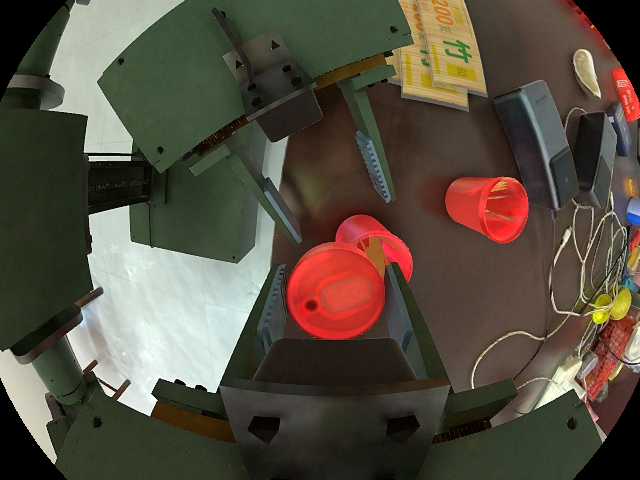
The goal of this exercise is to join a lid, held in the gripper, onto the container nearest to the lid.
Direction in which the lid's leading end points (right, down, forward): [0.06, -0.11, 0.99]
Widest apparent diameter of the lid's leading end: 87 px
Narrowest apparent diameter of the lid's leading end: 82 px
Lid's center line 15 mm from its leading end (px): [335, 293]
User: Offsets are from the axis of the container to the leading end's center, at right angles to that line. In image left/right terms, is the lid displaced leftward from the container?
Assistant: Yes
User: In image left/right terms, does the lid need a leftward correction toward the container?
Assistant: No
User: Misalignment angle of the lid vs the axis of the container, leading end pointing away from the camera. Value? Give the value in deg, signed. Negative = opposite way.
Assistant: 9
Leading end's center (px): [335, 285]
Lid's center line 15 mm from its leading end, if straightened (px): [336, 297]
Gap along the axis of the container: 9 mm
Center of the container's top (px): [376, 270]
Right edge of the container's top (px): [412, 259]
